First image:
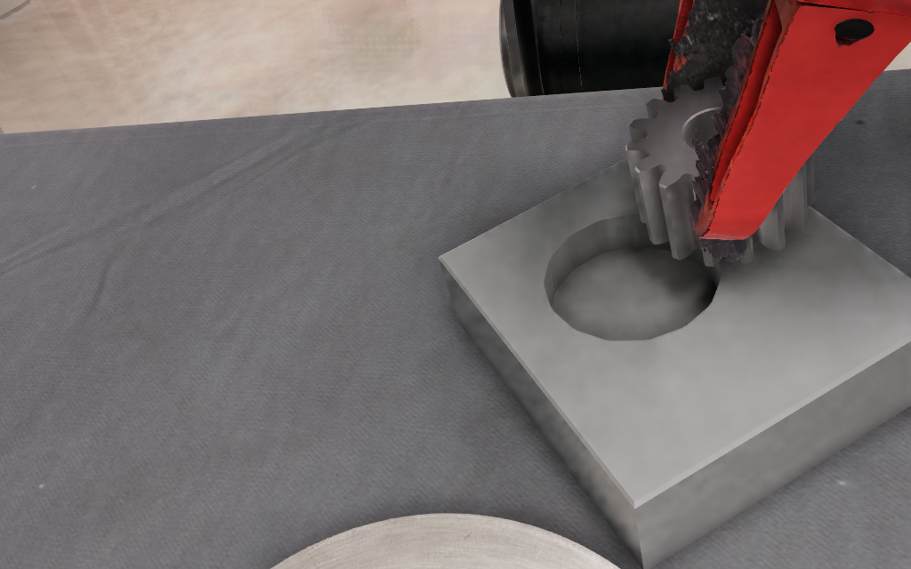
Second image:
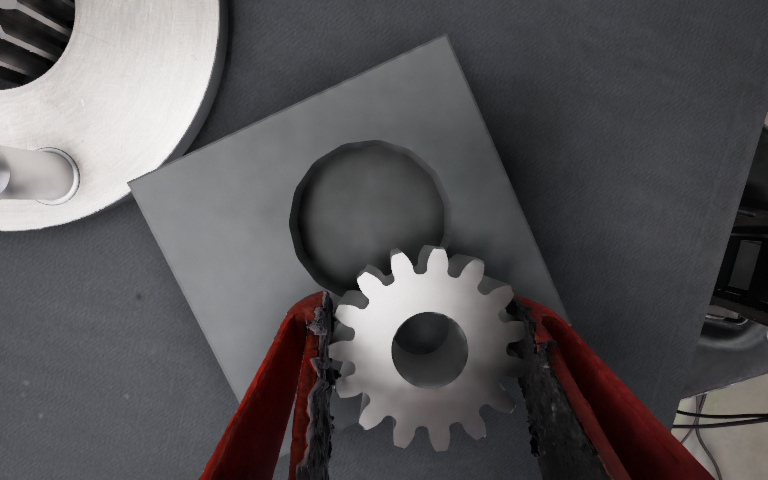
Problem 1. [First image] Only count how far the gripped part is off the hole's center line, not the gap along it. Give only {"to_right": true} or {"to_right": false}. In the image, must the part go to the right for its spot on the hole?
{"to_right": false}
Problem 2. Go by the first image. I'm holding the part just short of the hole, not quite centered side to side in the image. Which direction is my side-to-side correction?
Leftward.
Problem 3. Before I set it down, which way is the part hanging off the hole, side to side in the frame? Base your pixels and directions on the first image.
Right
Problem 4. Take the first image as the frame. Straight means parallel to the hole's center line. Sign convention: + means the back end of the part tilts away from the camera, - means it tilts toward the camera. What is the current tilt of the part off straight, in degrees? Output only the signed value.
-2
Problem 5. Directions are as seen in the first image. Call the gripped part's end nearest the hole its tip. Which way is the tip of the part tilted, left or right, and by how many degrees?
Right, 5 degrees
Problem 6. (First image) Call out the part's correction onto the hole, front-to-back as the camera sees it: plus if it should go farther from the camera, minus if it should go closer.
-17.2 mm
